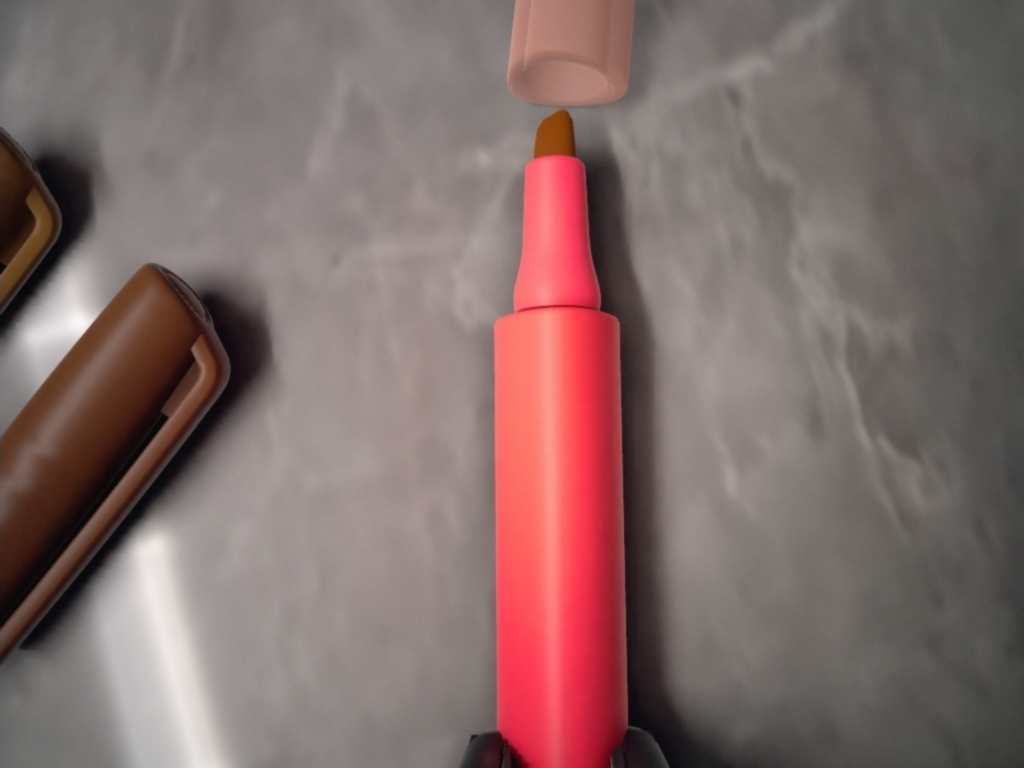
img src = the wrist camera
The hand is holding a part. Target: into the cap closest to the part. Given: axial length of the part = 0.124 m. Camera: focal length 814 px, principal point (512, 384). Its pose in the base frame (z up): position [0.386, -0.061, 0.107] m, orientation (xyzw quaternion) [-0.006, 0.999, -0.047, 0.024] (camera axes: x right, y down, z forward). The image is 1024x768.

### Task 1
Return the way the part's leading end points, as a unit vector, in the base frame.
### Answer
[0.02, -1.00, 0.01]
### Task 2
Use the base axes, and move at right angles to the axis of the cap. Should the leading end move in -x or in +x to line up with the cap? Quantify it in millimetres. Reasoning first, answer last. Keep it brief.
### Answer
Move right ≈ 0.5 mm, along [-1.00, 0.08, -0.03]
Move away from the camera ≈ 1.9 mm, along [0.03, -0.01, -1.00]
x: 0.5 × -1.0 + 1.9 × 0.03 = -0.4 mm
Final answer: -x, 0.4 mm
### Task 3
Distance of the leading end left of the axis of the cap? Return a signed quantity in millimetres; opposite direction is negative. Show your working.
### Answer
Leading end at (557, 109), cap at (564, 82)
Gap along the axis ≈ 4.3 mm
Pushed straight in, it lands at (561, 75)
Its miss has a component of 3.7 px left
Scale that way ≈ 7.93 px/mm
Offset = 3.7 / 7.93 = 0.5 mm
Final answer: 0.5
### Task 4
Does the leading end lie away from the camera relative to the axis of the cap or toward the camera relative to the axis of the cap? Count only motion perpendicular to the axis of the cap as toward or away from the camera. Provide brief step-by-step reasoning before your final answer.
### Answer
Leading end at (557, 109), cap at (564, 82)
Gap along the axis ≈ 4.3 mm
Pushed straight in, it lands at (561, 75)
Its miss has a component of 6.8 px toward the camera
Scale that way ≈ 3.65 px/mm
Offset = 6.8 / 3.65 = 1.9 mm
Final answer: Toward
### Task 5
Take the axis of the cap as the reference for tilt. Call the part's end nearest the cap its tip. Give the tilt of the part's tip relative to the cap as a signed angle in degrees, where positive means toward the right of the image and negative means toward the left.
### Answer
-6°
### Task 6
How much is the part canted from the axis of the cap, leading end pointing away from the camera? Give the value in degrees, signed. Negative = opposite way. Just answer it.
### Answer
0
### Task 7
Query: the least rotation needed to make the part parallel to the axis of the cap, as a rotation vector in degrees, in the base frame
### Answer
[0, 0, -6]
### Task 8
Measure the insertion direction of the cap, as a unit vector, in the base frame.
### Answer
[-0.09, -1.00, 0.01]
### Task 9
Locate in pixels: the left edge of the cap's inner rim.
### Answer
(522, 79)
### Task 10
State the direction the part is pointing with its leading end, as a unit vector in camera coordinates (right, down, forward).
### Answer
[-0.01, -1.00, 0.09]
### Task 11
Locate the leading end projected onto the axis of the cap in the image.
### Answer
(560, 115)
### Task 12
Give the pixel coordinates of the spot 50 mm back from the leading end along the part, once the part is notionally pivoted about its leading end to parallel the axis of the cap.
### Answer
(518, 512)
